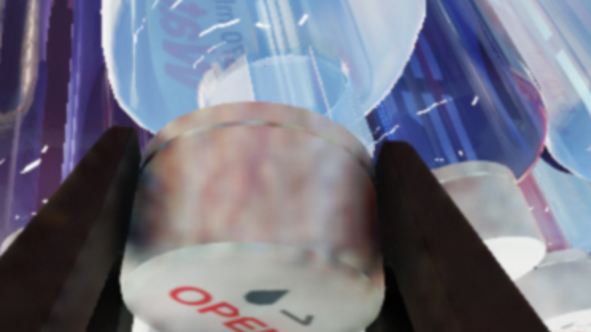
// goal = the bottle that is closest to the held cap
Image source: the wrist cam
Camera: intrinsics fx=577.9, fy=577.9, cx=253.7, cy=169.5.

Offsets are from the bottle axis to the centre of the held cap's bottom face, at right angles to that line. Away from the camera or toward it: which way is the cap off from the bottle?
toward

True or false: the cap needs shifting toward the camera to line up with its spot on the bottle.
False

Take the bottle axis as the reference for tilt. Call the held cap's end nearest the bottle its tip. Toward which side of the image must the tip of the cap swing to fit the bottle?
Left

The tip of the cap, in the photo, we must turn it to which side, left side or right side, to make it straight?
left

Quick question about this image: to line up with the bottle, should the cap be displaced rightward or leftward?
It should be displaced rightward.

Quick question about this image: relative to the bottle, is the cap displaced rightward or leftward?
It's displaced leftward.

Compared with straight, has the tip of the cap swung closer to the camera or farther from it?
farther

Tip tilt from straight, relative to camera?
3° away from the camera.

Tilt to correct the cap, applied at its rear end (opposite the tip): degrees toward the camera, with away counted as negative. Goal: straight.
-3°
